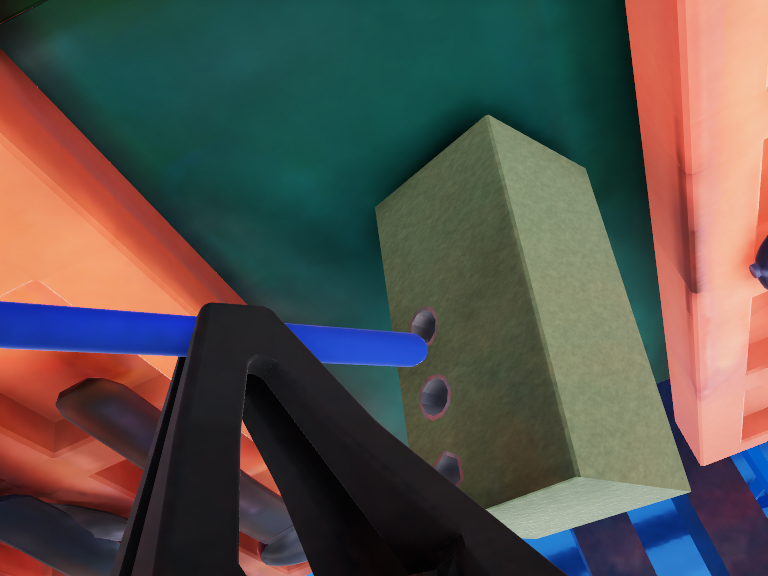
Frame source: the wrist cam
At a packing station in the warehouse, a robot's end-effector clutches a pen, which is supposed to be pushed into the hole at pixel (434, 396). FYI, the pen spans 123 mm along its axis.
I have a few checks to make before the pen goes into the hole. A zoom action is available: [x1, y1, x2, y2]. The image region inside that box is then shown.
[310, 250, 560, 500]
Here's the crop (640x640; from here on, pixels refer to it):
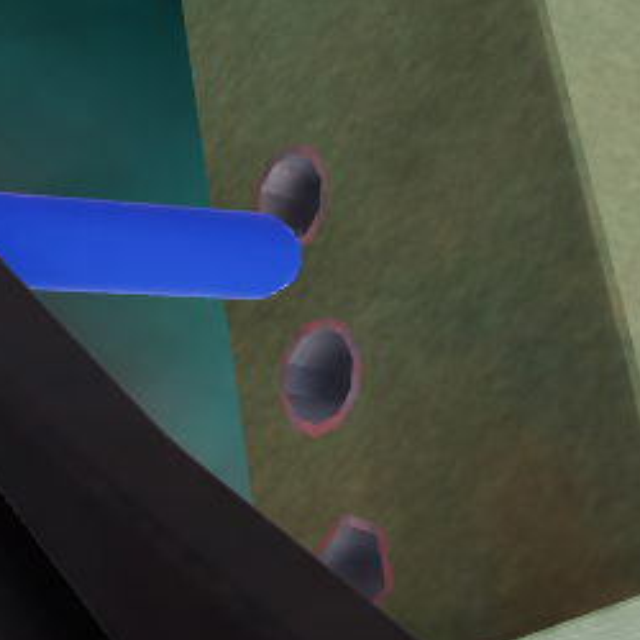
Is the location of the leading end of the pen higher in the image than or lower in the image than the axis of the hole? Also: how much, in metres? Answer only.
higher, 0.010 m
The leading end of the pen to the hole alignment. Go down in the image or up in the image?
down
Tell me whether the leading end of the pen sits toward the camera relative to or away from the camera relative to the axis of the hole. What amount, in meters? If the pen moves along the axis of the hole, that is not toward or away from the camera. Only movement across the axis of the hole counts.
toward, 0.006 m
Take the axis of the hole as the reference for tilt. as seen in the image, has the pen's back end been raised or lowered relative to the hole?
it's been lowered.
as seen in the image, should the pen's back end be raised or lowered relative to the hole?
it should be raised.
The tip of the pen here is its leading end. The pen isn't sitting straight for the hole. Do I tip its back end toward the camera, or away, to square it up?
Toward
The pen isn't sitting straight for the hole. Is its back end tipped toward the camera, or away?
Away
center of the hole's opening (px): (318, 375)
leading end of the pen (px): (282, 257)
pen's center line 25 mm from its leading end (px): (43, 242)
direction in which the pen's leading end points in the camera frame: [0.82, 0.10, 0.56]
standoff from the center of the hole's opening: 0.013 m
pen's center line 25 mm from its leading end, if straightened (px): (59, 201)
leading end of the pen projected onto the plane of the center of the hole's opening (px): (380, 281)
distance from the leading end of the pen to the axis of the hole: 0.011 m
